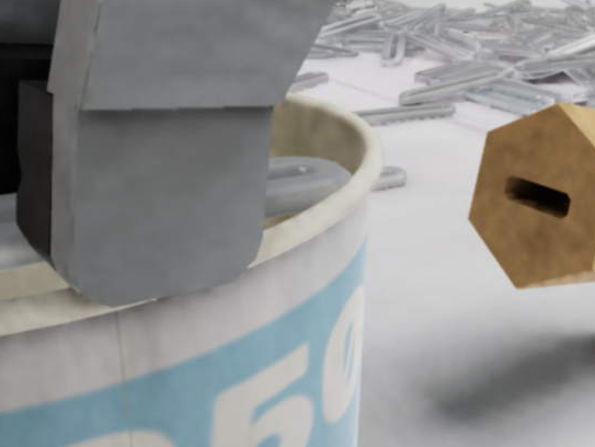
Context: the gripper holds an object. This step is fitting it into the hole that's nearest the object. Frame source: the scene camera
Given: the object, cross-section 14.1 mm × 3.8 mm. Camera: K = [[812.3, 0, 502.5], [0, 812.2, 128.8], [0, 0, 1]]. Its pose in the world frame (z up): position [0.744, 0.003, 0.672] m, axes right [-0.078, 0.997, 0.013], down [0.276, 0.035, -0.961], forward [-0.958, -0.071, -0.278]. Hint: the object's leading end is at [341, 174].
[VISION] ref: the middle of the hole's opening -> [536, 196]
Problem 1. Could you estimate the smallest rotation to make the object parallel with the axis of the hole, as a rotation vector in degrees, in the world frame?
[-7, -9, 1]

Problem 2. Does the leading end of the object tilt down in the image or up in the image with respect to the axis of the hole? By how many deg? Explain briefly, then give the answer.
Leading end at [341, 174]
30 mm back along its center line: [115, 212]
If it were straight, that would be at [122, 161]
The difference has a component of 50.8 px down in the image
At about 9.15 px/mm, that's 50.8 / 9.15 = 5.6 mm
Its back end leans asin(5.6 / 30) = 11° that way, so its leading end points up in the image
So: up, 11°

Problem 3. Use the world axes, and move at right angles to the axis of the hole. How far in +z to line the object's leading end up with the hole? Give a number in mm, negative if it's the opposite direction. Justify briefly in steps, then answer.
Move down in the image ≈ 2.0 mm, along [0.35, -0.01, -0.94]
Move away from the camera ≈ 0.4 mm, along [-0.56, -0.81, -0.20]
z: 2.0 × -0.94 + 0.4 × -0.2 = -2.0 mm
So: -2.0

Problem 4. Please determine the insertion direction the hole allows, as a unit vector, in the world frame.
[-0.75, 0.59, -0.29]

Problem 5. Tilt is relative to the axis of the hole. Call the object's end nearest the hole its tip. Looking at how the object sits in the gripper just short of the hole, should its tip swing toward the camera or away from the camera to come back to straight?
Its tip should swing 4° away from the camera.

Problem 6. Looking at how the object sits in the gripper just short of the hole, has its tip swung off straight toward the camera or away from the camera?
Its tip has swung 4° toward the camera.

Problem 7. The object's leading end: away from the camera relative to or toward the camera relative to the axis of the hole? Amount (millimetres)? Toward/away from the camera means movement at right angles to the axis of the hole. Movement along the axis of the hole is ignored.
toward, 0.4 mm

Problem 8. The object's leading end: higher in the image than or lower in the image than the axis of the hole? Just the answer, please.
higher

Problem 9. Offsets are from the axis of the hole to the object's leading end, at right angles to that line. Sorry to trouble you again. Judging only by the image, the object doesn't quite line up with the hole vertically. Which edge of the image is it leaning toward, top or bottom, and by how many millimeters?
Top, 2.0 mm

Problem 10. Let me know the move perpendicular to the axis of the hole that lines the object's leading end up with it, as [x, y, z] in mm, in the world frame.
[0.5, -0.3, -1.9]

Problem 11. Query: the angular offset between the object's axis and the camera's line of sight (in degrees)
56°

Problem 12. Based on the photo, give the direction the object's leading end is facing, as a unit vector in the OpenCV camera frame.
[0.69, -0.10, 0.72]

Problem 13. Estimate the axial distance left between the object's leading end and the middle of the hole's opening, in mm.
44.3 mm

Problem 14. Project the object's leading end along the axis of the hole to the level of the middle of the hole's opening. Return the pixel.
[538, 185]

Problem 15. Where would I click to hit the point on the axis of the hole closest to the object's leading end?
[338, 188]

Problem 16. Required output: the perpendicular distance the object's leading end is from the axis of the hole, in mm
2.0 mm
